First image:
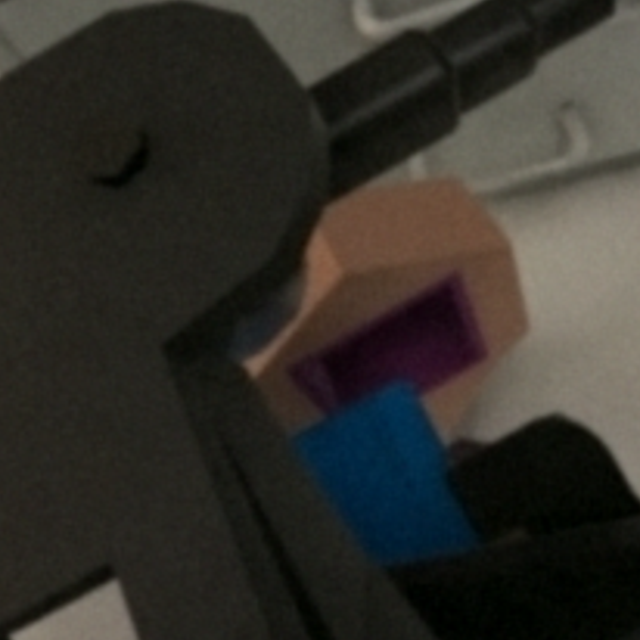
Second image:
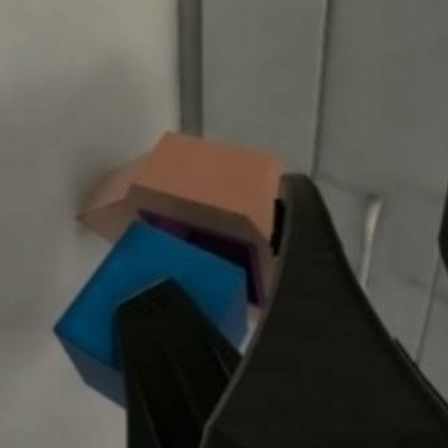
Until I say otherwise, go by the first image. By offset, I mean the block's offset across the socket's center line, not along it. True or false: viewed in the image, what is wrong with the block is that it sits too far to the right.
False

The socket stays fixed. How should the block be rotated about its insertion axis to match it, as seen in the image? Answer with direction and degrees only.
counterclockwise 5 degrees

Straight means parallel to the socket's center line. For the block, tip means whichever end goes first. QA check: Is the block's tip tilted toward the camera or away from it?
The tip is tilted 5° toward the camera.
